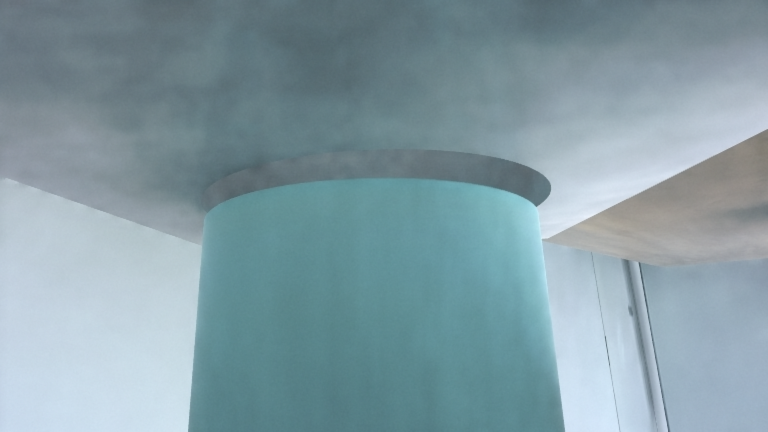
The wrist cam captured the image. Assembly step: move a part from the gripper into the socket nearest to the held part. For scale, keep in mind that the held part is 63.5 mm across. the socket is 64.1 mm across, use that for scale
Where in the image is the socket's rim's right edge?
(538,205)

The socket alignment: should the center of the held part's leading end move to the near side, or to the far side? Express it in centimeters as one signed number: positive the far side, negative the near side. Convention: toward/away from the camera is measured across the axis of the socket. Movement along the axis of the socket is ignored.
-0.34

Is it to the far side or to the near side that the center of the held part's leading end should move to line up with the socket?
Near side

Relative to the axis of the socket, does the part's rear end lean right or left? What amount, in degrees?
Left, 1°

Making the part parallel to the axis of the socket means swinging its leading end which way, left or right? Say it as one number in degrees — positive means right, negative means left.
-1

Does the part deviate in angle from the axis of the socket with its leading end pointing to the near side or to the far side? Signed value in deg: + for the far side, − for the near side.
1

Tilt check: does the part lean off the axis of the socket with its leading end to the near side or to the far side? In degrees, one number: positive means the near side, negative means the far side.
-1

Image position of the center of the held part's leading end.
(373,228)

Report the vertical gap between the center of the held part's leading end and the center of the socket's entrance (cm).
0.28 cm

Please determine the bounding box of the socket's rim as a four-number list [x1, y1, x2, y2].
[201, 149, 550, 240]

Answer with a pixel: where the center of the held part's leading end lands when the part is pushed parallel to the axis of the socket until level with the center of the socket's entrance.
(372,215)

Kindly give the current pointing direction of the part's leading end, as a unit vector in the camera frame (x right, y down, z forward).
[-0.03, -0.97, 0.24]

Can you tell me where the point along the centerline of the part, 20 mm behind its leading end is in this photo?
(375,330)
